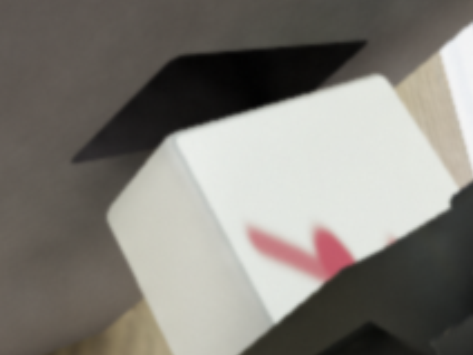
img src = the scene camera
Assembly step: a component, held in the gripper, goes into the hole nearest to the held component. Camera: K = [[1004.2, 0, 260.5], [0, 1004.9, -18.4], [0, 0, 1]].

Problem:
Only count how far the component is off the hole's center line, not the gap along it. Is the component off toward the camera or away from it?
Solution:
away
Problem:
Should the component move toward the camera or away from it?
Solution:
toward
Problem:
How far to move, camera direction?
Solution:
3.5 mm toward the camera.
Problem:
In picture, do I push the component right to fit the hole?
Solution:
Yes
